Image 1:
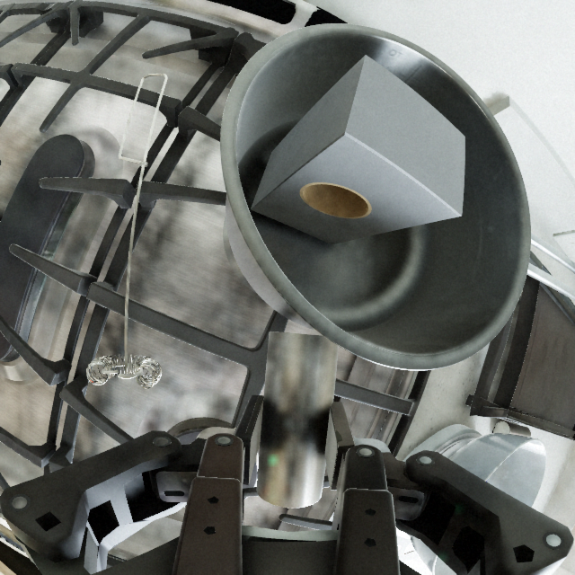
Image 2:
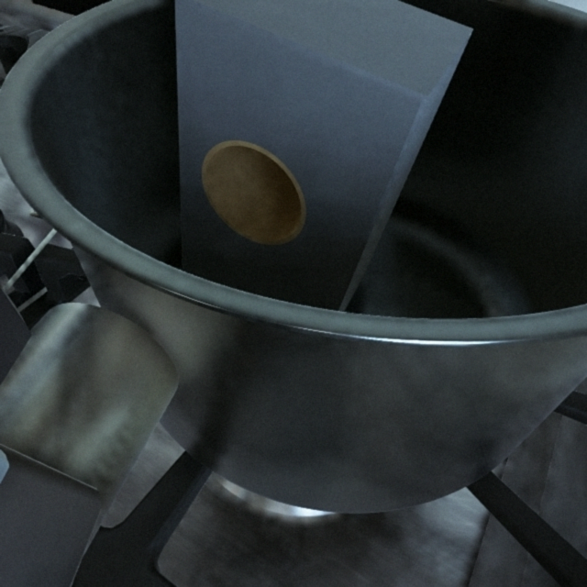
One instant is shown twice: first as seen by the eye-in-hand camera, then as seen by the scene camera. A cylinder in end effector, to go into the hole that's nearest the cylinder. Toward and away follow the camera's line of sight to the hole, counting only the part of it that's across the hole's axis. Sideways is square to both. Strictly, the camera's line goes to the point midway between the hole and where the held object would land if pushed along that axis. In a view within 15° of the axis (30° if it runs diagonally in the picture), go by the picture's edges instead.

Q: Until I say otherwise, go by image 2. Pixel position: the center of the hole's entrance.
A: [252, 196]
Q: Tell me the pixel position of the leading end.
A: [111, 356]
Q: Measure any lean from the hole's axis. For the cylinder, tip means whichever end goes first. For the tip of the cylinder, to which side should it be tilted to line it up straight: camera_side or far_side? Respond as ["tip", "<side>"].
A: ["tip", "camera_side"]
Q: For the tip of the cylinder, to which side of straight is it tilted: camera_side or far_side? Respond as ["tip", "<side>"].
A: ["tip", "far_side"]
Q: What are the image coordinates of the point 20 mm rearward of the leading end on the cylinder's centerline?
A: [52, 437]
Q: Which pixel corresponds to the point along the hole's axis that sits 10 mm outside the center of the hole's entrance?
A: [234, 215]
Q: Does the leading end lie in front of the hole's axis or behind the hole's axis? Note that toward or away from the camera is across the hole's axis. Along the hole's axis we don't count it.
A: In front
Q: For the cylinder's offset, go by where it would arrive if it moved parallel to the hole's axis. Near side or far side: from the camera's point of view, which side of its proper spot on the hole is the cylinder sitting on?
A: Near side
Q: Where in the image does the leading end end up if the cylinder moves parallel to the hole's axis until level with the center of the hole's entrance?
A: [259, 196]
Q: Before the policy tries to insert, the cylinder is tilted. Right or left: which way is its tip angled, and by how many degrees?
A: Left, 6 degrees
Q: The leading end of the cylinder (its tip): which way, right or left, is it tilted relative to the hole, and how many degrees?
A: Left, 6°
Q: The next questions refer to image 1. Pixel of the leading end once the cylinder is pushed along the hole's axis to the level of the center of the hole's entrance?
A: [340, 203]
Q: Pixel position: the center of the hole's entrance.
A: [335, 202]
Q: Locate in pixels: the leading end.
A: [304, 334]
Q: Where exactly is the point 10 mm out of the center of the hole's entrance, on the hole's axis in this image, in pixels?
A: [330, 220]
